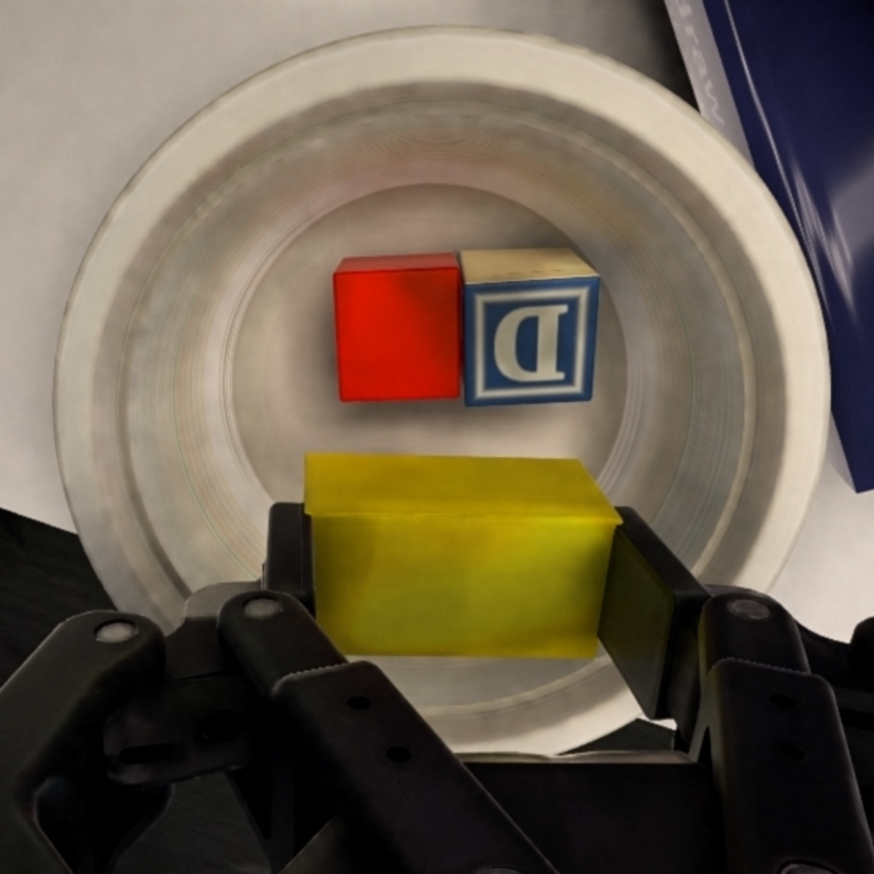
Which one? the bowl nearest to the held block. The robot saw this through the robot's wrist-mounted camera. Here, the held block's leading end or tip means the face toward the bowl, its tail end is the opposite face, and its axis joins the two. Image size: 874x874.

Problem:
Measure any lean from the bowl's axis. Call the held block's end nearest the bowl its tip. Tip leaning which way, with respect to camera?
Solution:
Toward the camera.

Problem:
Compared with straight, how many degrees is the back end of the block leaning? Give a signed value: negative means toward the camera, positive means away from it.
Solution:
+3.4°

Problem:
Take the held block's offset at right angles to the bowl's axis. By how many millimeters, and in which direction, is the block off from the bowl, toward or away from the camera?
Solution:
10.7 mm away from the camera
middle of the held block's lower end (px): (437, 520)
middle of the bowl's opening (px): (426, 462)
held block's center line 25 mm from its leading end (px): (454, 579)
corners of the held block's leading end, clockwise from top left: (304, 450), (580, 457), (559, 584), (301, 579)
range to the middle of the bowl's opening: 18.8 cm
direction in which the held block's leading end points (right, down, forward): [-0.03, -0.46, 0.89]
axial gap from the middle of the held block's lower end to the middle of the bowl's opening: 5.4 mm
